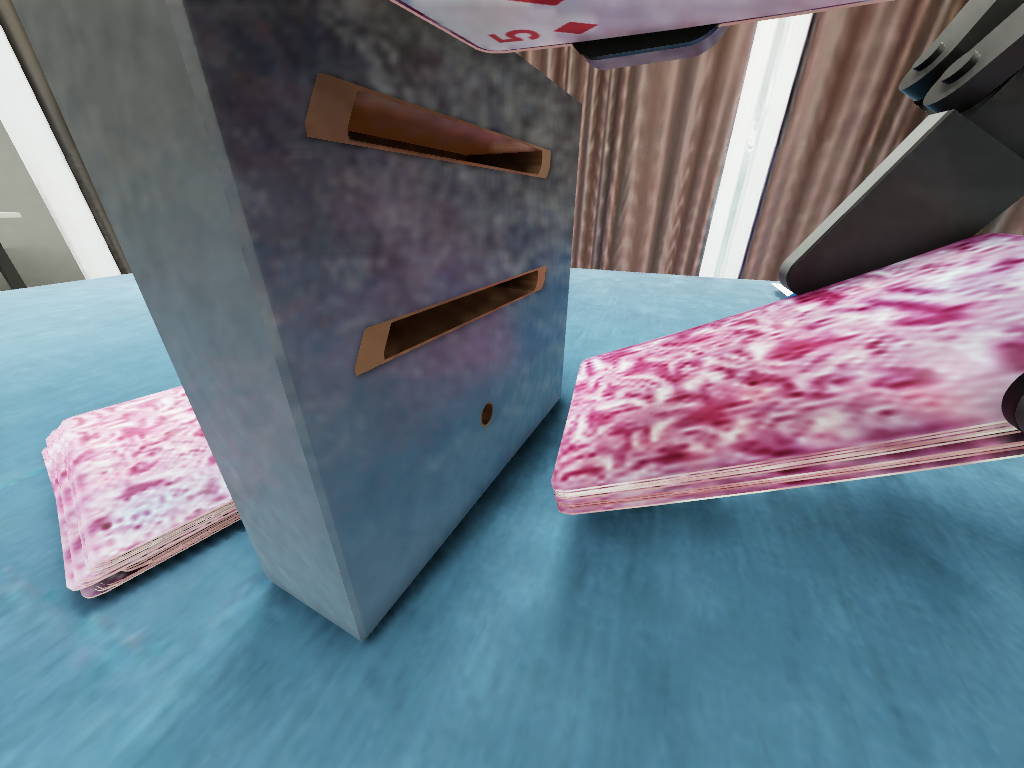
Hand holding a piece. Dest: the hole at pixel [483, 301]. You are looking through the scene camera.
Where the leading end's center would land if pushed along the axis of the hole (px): (492, 396)
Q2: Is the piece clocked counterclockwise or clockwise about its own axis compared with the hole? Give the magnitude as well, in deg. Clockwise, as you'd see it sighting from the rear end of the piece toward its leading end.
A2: Counterclockwise, 4 degrees
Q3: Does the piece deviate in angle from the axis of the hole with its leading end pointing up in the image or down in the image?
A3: Down
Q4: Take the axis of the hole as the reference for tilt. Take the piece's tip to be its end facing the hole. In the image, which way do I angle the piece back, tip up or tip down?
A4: Tip up
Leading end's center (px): (570, 415)
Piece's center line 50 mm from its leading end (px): (834, 346)
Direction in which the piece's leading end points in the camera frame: [-0.86, 0.28, 0.42]
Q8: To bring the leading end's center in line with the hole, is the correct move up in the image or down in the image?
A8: Up
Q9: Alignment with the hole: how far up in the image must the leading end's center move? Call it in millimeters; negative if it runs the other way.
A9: 21.6
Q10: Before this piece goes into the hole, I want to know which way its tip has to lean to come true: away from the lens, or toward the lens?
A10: Toward the lens
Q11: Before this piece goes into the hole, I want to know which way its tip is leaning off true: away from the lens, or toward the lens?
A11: Away from the lens
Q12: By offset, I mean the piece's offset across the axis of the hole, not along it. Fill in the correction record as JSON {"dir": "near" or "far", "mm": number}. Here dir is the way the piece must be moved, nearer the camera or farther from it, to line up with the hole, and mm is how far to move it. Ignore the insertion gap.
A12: {"dir": "near", "mm": 13.0}
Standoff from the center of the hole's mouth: 21.1 mm
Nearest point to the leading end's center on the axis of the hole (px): (575, 313)
